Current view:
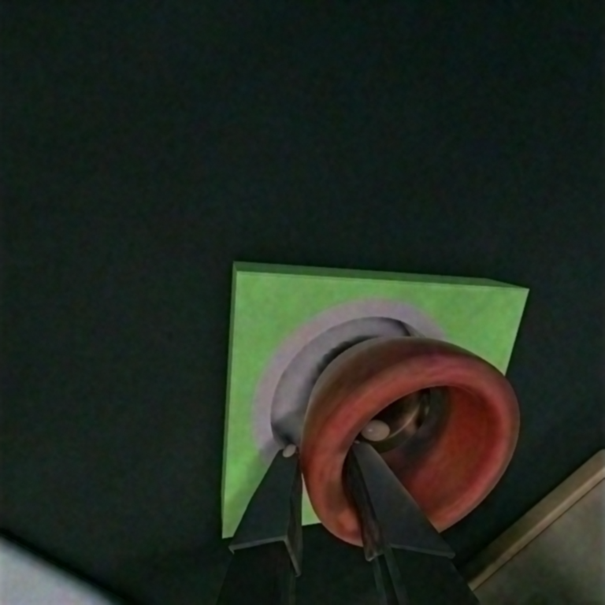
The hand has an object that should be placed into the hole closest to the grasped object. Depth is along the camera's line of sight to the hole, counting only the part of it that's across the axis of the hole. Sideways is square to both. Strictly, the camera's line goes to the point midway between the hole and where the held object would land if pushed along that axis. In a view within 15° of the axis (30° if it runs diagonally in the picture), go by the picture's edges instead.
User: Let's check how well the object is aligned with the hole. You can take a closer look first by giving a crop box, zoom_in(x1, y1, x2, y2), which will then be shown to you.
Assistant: zoom_in(200, 240, 530, 570)
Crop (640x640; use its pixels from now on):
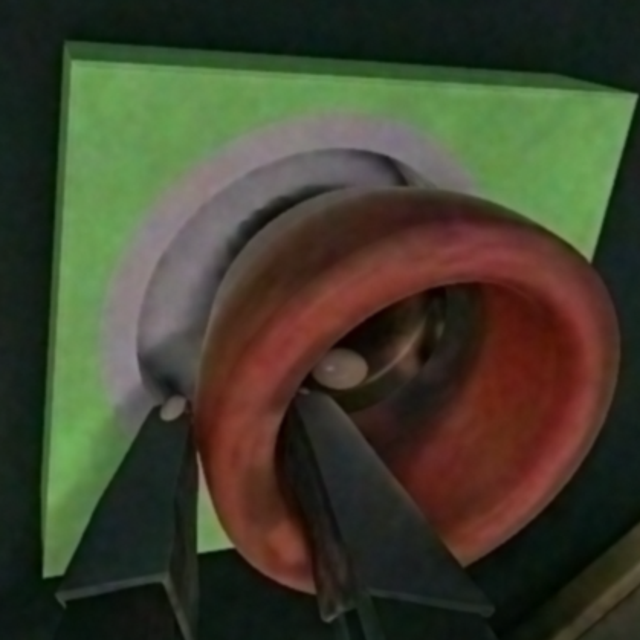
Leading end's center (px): [338, 309]
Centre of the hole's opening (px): [314, 319]
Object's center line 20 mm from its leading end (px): [392, 378]
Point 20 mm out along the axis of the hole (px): [364, 384]
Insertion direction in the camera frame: [-0.25, -0.26, 0.93]
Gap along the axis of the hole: 2.5 mm
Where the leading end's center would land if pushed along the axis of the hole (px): [332, 302]
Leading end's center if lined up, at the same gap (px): [319, 326]
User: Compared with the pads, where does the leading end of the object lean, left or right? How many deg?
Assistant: 14° left
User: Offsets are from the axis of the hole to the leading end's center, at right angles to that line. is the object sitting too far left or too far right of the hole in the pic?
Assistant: too far right
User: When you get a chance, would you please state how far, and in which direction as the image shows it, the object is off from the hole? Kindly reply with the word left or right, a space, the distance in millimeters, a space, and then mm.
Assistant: right 5.0 mm
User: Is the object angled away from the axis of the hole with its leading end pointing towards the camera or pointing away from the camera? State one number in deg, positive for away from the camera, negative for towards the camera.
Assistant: -2
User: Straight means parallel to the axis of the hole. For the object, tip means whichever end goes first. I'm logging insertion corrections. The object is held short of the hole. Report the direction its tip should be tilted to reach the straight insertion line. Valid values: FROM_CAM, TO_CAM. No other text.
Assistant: FROM_CAM
